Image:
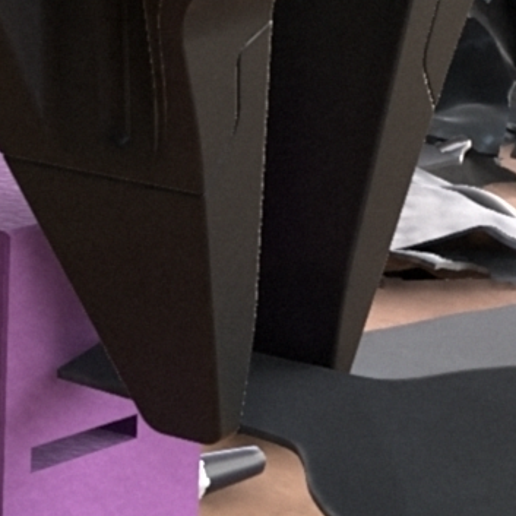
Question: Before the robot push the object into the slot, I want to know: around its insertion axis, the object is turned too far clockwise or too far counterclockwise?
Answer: Too far counterclockwise
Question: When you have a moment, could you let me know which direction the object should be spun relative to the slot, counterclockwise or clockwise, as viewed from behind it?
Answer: Clockwise
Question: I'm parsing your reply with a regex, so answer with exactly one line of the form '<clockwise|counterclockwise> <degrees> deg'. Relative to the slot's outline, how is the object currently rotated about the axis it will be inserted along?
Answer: counterclockwise 13 deg
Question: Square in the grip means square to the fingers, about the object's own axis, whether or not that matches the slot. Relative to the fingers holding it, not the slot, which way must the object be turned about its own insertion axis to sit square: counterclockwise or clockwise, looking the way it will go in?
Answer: Clockwise
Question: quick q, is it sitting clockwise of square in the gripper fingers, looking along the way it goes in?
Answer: no
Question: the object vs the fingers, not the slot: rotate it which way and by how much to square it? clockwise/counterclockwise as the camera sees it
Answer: clockwise, 8°
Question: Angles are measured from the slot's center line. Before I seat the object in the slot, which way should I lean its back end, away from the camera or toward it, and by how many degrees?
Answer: Away from the camera, by 2 degrees.
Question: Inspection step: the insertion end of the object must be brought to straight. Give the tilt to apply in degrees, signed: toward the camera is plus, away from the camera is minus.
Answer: 2°
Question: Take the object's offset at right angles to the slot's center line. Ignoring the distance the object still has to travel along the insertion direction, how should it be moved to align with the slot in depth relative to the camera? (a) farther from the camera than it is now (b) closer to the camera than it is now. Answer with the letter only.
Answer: a
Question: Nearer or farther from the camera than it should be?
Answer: nearer
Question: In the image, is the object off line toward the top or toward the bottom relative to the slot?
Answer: Toward the top
